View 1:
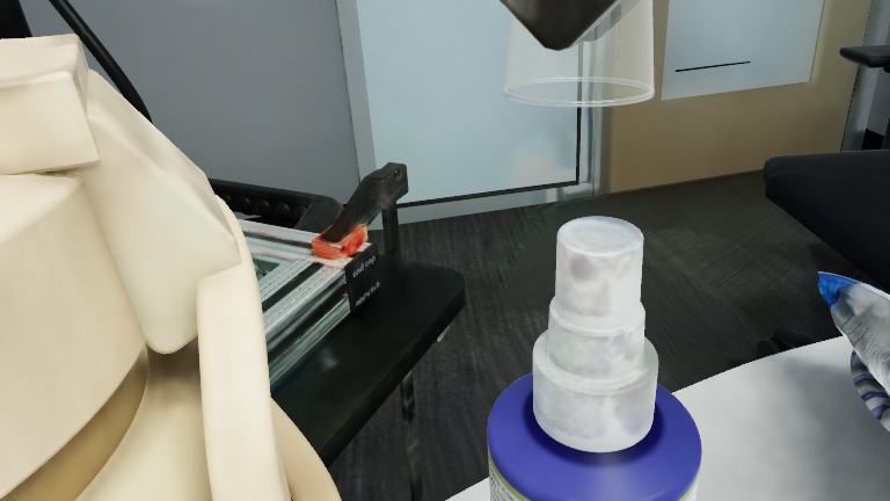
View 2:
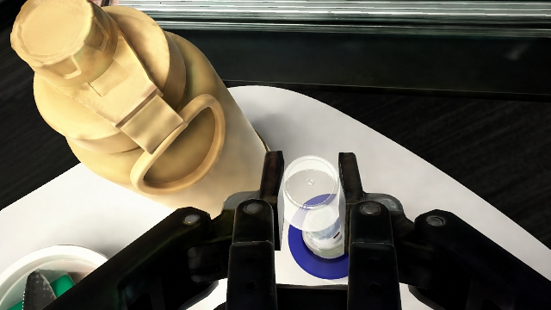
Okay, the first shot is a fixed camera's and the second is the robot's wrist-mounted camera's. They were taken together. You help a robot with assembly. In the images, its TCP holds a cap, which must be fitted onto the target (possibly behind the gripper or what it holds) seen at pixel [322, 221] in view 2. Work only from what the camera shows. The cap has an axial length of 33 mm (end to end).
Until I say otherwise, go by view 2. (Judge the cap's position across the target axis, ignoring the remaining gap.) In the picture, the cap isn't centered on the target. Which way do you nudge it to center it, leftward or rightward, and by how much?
Rightward, 2.2 mm
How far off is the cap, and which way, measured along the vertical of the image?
5.1 mm toward the top
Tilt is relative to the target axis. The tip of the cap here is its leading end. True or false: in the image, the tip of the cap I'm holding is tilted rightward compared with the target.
False
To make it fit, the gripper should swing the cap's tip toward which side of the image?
Right
